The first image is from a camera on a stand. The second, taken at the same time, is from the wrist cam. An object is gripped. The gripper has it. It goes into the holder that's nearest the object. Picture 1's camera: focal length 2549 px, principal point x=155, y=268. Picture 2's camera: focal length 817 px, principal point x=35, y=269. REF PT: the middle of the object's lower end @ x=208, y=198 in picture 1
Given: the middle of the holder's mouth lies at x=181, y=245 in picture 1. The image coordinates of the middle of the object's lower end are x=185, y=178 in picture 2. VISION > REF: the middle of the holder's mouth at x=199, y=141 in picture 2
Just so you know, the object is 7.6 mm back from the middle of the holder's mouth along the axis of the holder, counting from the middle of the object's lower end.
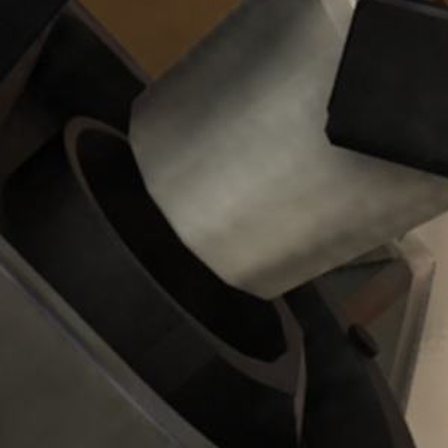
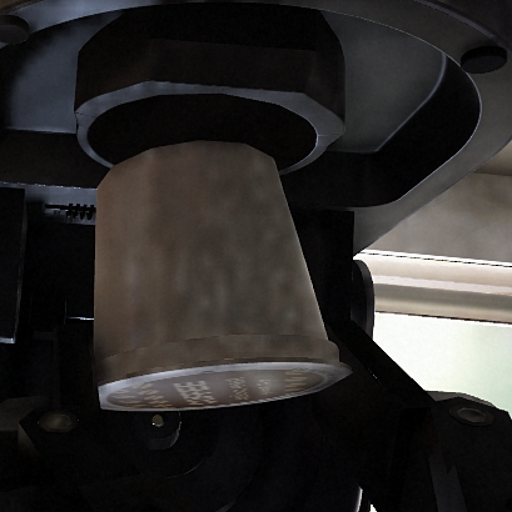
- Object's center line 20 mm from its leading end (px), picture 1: x=310, y=125
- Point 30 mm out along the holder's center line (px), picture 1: x=329, y=118
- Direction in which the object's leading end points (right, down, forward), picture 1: [-0.74, 0.52, 0.42]
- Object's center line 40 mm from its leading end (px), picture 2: x=210, y=368
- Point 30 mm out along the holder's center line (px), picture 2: x=194, y=281
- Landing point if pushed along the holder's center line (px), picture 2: x=186, y=145
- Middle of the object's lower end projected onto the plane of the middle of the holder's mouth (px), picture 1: x=171, y=229
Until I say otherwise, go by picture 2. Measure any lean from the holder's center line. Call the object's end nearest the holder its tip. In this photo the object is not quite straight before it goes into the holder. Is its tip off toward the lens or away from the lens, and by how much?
Away from the lens, 2°
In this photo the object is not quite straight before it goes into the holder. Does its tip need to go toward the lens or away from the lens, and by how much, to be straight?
Toward the lens, 2°
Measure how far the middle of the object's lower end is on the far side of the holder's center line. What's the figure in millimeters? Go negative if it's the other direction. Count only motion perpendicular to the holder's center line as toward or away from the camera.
+2.1
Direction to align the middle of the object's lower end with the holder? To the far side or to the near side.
Near side
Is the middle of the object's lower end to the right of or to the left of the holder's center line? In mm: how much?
Left, 2.5 mm
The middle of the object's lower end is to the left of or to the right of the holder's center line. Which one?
Left
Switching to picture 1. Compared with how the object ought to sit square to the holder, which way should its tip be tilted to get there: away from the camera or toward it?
Toward it
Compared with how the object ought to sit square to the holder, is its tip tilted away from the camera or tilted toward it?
Away from the camera
